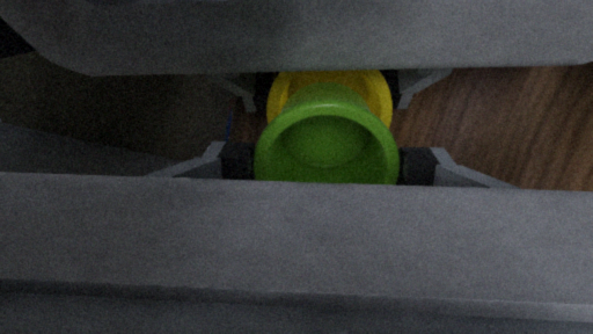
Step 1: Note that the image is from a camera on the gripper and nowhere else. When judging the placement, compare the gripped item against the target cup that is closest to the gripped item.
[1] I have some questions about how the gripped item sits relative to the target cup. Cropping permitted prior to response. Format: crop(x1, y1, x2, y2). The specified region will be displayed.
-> crop(220, 30, 410, 220)
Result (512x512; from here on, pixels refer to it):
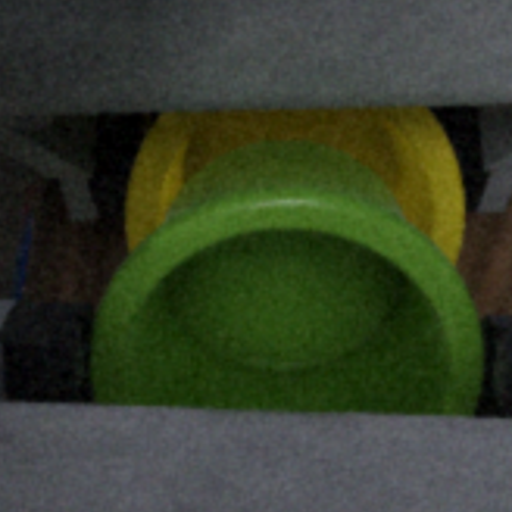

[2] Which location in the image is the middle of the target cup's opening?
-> [293, 227]

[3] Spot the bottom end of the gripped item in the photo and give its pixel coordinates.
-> [283, 260]

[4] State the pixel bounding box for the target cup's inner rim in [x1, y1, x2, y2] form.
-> [156, 87, 432, 352]

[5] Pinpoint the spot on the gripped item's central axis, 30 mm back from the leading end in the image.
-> [284, 353]

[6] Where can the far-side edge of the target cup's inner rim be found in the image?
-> [302, 354]

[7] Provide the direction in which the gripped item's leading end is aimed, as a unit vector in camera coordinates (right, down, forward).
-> [0.06, -0.50, 0.86]

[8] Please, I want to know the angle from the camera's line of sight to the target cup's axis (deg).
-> 17°

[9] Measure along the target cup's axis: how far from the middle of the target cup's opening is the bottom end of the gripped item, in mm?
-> 6 mm

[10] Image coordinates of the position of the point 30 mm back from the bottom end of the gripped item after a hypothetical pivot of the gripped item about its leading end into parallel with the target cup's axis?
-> [287, 331]

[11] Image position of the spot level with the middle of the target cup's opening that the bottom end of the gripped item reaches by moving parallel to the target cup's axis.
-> [282, 247]

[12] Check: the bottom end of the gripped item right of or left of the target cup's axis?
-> Left

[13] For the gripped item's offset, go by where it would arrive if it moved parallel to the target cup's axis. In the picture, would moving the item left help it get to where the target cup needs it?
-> No

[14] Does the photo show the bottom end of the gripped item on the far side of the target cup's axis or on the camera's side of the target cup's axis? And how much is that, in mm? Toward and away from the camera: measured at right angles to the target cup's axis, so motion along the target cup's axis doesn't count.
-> Far side, 3 mm

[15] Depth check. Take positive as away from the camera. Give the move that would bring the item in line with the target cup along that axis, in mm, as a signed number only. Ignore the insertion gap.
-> -3

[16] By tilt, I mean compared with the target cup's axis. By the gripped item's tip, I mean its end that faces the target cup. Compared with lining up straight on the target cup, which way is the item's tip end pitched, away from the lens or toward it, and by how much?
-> Toward the lens, 6°

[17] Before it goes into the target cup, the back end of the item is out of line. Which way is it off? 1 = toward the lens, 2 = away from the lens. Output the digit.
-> 2

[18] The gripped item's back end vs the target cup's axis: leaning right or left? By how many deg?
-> Left, 1°
